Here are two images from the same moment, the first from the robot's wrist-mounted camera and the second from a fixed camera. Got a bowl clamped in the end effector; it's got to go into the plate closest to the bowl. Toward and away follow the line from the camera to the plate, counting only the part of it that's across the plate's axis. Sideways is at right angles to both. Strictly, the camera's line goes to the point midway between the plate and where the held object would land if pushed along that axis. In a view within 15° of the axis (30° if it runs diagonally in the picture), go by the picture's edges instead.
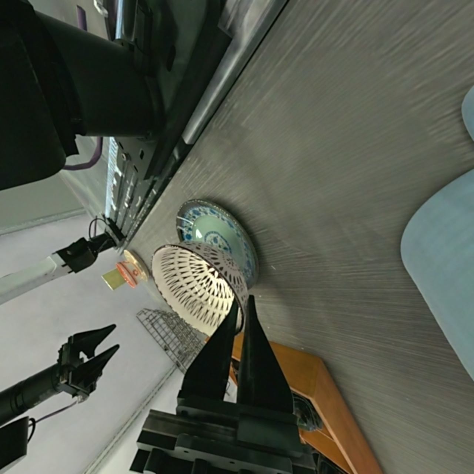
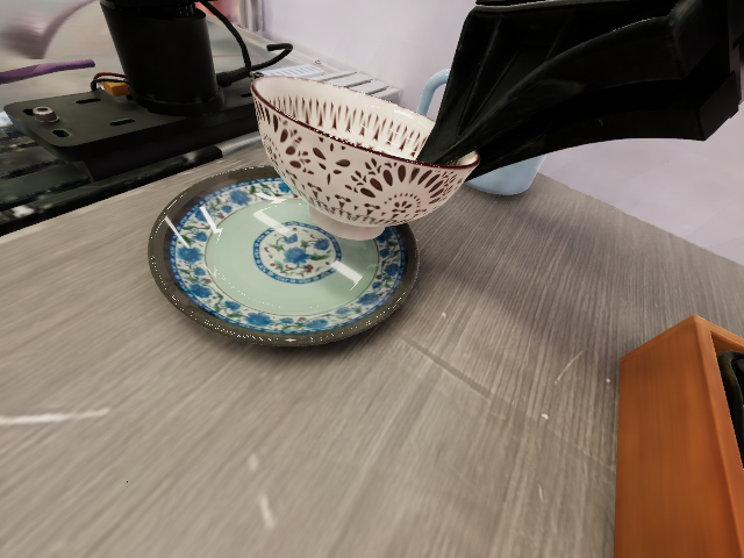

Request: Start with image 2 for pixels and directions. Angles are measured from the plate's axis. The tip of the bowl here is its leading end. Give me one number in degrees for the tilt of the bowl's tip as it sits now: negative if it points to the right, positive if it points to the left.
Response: +5.8°

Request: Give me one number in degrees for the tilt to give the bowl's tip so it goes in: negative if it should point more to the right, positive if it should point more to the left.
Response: -5.8°

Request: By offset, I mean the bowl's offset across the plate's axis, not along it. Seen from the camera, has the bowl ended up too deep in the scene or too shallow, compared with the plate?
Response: Too deep

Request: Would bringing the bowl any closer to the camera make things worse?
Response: No

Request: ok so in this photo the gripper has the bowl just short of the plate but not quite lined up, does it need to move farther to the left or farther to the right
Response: farther to the left

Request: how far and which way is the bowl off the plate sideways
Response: 28.9 mm right

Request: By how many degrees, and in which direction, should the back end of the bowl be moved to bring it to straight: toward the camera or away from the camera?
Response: 8.3°, toward the camera

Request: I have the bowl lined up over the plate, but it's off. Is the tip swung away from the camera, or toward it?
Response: Toward the camera.
